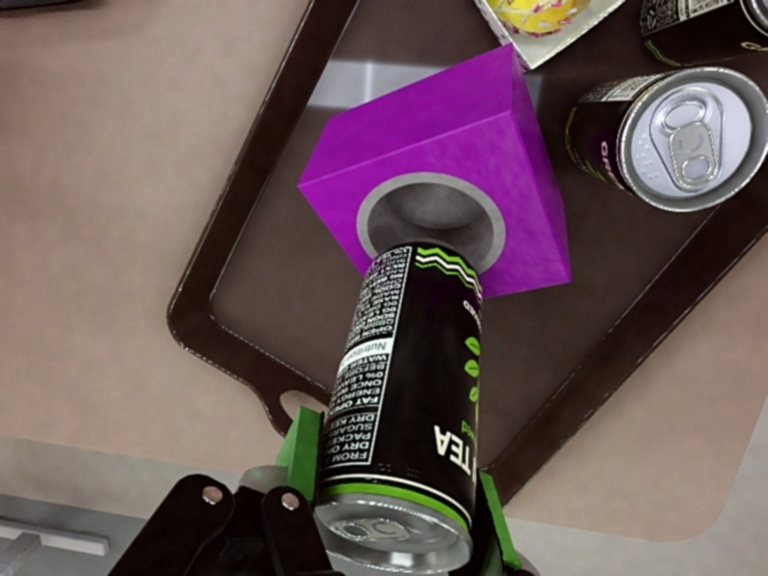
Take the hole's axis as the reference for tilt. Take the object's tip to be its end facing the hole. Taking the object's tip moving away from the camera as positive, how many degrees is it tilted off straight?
4°
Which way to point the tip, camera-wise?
Toward the camera.
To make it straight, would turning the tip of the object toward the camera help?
Yes
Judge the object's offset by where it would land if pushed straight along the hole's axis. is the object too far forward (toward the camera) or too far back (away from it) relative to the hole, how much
too far back, 21.0 mm
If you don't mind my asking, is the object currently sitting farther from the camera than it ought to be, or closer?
farther
